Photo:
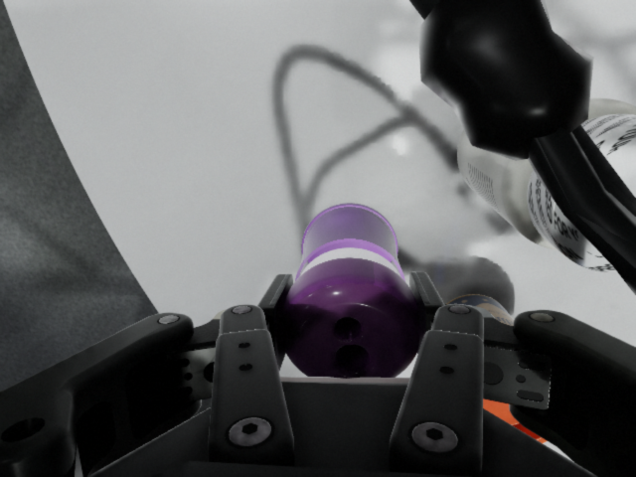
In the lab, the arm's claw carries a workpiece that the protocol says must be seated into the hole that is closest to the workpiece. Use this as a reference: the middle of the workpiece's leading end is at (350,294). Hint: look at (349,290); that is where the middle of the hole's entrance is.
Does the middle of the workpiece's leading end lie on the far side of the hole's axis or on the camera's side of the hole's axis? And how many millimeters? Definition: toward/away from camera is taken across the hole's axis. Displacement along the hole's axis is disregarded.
3 mm to the camera's side
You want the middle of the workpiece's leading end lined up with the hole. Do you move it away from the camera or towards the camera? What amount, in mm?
3 mm away
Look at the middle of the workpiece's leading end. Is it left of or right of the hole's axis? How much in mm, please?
0 mm
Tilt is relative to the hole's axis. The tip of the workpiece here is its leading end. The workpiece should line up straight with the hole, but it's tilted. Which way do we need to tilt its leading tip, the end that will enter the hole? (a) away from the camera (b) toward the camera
a
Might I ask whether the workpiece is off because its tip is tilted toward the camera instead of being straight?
Yes
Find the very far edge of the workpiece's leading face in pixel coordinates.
(350,336)
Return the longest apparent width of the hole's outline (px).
105
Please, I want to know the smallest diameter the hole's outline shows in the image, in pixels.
92
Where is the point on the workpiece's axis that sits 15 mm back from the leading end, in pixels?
(350,320)
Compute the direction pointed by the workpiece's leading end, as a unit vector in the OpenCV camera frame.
[0.07, -0.46, 0.89]
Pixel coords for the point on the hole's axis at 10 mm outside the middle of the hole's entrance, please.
(349,303)
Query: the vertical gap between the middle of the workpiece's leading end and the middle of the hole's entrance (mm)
8
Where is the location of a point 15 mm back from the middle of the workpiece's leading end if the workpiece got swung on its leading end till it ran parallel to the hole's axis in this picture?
(350,316)
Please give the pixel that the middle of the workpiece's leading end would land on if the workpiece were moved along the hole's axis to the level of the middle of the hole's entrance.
(350,284)
